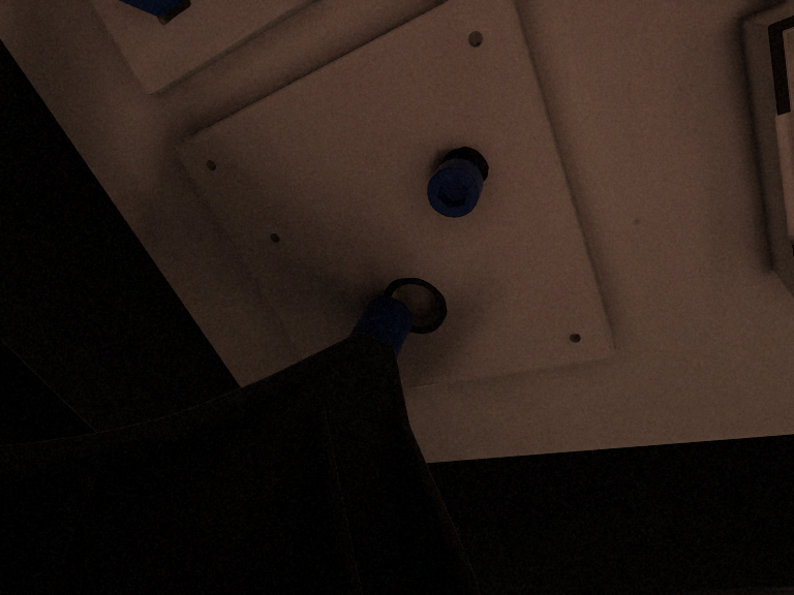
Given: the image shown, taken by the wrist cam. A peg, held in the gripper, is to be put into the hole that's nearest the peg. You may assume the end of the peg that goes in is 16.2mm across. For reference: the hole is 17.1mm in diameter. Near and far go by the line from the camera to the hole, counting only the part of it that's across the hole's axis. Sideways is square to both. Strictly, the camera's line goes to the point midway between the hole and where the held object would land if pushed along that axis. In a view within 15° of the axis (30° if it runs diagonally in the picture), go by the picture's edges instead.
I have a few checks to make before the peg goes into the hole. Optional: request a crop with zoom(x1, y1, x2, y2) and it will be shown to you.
zoom(300, 240, 440, 380)
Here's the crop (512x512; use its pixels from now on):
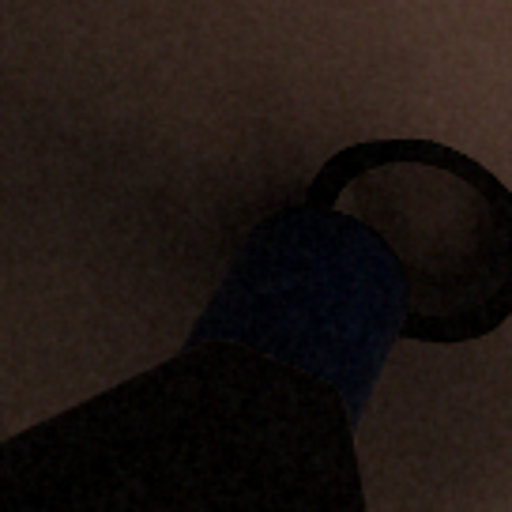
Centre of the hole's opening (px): (418, 244)
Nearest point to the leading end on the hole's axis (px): (404, 272)
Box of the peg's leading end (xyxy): [240, 203, 411, 352]
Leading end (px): (324, 280)
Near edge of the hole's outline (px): (455, 174)
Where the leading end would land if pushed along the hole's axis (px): (340, 251)
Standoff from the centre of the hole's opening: 4.9 mm
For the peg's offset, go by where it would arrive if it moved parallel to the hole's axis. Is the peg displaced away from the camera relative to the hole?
Yes
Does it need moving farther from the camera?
No.
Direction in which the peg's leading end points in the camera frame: [0.27, -0.51, 0.82]
